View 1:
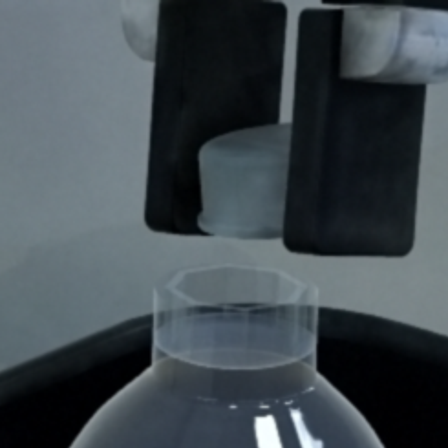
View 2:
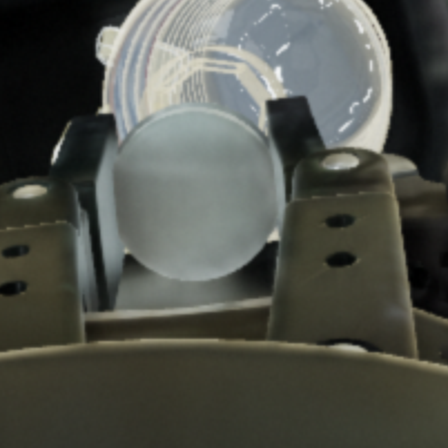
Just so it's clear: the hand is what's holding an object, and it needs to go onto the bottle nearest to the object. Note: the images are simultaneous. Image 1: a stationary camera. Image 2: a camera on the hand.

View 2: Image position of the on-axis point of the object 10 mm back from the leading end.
x=194, y=196

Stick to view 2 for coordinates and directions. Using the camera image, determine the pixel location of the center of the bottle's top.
x=207, y=121

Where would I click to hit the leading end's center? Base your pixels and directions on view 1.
x=292, y=216

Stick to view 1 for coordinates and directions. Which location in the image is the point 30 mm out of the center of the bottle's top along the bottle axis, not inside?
x=242, y=99

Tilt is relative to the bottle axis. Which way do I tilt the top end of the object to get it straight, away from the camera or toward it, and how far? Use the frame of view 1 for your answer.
Toward the camera, 5 degrees

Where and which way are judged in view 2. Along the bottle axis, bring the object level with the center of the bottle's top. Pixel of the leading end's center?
x=206, y=179

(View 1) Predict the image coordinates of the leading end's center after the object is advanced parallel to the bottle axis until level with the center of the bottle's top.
x=290, y=275

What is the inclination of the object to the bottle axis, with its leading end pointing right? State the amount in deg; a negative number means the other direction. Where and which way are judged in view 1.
8

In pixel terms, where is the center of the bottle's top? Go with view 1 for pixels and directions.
x=236, y=286

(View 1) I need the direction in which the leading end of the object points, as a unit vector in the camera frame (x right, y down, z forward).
[0.09, 0.96, 0.28]

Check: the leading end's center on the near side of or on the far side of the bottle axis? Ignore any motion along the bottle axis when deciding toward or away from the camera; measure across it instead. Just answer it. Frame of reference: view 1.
far side

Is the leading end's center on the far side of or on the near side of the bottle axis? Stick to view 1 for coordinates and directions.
far side

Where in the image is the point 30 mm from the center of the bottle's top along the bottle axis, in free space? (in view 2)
x=172, y=142

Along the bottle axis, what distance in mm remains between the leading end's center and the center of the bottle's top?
10 mm

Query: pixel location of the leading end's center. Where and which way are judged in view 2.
x=195, y=188

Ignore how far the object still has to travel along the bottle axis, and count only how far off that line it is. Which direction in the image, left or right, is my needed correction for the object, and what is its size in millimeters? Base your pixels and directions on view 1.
Left, 8 mm

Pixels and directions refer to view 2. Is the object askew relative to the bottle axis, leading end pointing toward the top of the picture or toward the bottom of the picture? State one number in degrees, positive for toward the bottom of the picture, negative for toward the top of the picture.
3

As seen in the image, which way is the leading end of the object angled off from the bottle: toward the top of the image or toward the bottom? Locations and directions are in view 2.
bottom

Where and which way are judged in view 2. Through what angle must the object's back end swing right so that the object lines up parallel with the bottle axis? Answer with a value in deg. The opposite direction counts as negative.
-9
